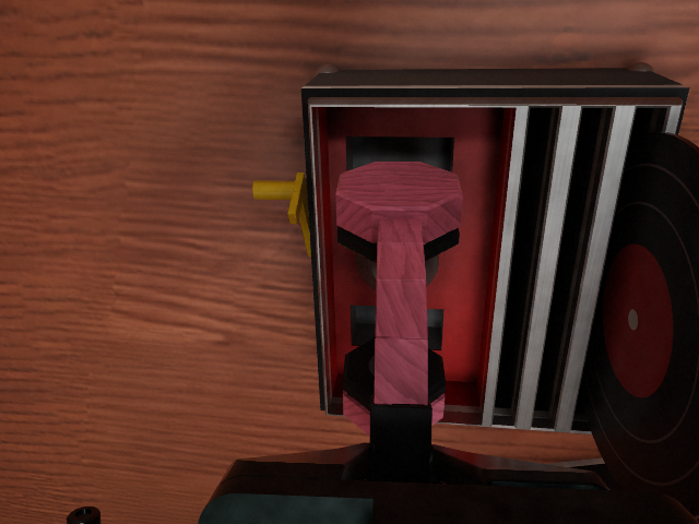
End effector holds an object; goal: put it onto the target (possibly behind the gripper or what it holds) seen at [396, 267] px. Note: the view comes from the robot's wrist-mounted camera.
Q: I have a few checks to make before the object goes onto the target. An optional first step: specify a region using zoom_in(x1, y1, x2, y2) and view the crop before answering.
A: zoom_in(210, 160, 520, 470)
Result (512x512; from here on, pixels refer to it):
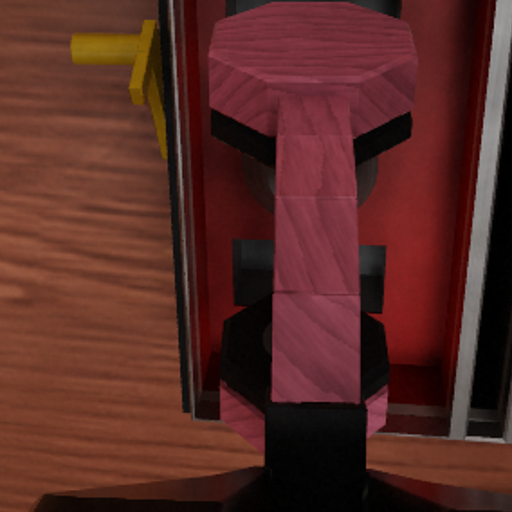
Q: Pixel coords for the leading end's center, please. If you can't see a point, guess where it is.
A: (305, 192)
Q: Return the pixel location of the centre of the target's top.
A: (307, 177)
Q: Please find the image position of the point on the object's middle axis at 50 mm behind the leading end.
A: (307, 311)
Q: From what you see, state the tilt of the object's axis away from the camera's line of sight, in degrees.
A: 32°
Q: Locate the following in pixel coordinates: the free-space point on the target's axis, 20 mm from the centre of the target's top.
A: (303, 213)
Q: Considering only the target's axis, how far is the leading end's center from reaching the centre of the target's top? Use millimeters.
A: 6 mm
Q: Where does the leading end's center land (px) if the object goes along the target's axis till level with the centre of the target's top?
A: (306, 182)
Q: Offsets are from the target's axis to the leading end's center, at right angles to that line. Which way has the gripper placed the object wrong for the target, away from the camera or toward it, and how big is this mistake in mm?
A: Away from the camera, 2 mm.
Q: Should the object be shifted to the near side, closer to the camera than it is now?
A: Yes
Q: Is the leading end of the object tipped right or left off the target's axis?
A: Left
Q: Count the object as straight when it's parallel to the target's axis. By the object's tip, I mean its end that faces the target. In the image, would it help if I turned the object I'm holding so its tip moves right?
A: Yes
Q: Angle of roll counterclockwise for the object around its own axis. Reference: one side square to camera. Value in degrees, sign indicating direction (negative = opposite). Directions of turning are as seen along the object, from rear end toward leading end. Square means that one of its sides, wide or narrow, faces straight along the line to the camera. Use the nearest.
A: -2
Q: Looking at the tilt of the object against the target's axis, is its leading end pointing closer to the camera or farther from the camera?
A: Closer
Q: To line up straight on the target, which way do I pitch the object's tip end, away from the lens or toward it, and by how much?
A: Away from the lens, 3°
